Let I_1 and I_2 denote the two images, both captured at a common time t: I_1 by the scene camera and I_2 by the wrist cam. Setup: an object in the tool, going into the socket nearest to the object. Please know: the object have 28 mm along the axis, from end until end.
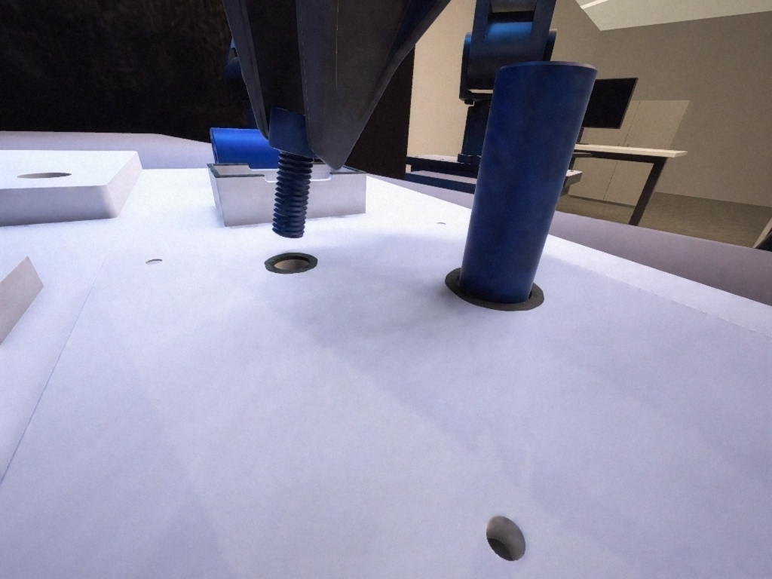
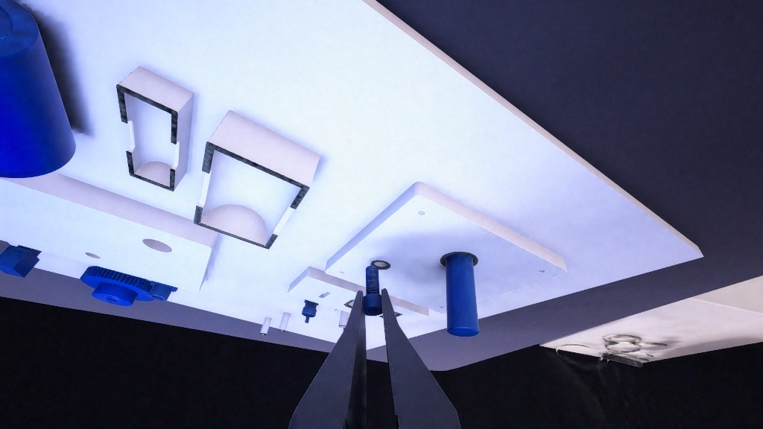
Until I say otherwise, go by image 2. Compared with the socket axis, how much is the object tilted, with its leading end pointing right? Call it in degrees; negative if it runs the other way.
-9

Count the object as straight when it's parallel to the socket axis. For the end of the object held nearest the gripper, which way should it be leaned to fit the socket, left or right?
left

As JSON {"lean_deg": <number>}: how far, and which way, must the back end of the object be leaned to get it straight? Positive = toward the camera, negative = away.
{"lean_deg": -7}

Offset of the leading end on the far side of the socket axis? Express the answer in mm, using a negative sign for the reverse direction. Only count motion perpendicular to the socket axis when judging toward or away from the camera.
-4.3
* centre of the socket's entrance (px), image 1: (291, 262)
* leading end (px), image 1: (288, 233)
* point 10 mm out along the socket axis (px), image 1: (287, 223)
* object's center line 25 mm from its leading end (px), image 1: (299, 128)
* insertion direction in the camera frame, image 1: [-0.05, 0.88, 0.47]
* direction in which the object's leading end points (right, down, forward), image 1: [-0.24, 0.87, 0.43]
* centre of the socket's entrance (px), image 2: (380, 265)
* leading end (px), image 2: (372, 268)
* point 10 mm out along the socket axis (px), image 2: (378, 279)
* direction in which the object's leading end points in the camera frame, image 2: [-0.05, -0.73, 0.68]
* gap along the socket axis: 5.5 mm
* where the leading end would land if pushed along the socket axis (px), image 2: (373, 261)
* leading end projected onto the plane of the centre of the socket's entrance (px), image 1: (290, 252)

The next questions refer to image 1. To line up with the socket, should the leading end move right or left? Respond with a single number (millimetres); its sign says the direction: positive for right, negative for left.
0.1
